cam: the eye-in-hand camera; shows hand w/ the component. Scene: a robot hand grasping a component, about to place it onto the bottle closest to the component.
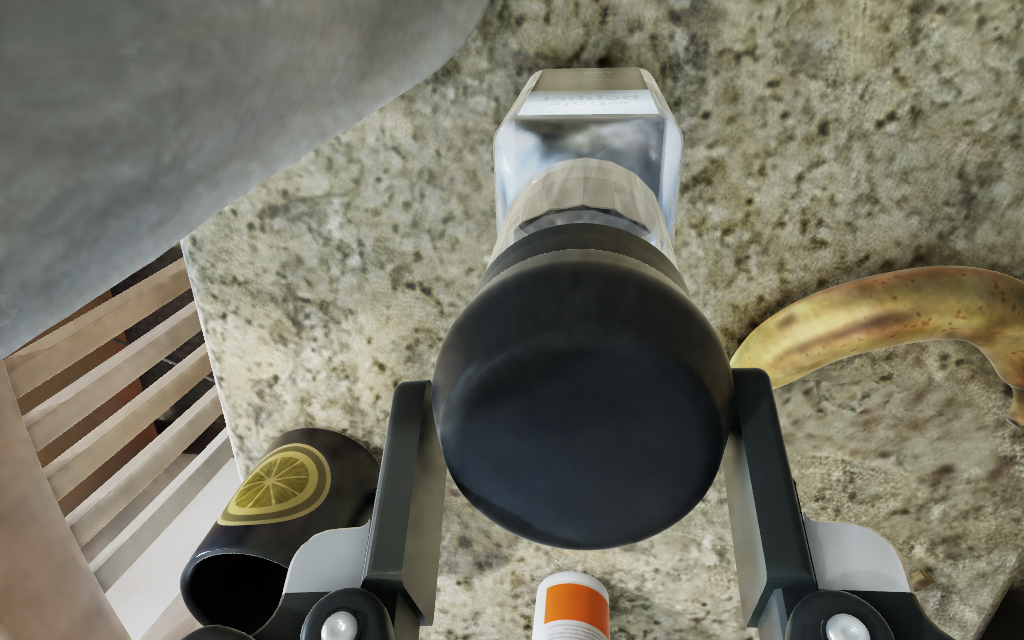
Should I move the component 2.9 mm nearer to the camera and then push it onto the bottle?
Yes. It's already straight, so go ahead.
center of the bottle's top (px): (580, 302)
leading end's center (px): (580, 328)
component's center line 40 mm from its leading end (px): (578, 446)
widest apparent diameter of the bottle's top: 194 px
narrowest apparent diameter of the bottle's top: 171 px
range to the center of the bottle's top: 14.3 cm
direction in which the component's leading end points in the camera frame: [0.10, -0.46, 0.88]
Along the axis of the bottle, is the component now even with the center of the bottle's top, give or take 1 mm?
no
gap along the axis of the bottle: 6.6 mm
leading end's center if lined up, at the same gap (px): (579, 316)
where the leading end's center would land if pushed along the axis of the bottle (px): (580, 313)
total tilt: 1°
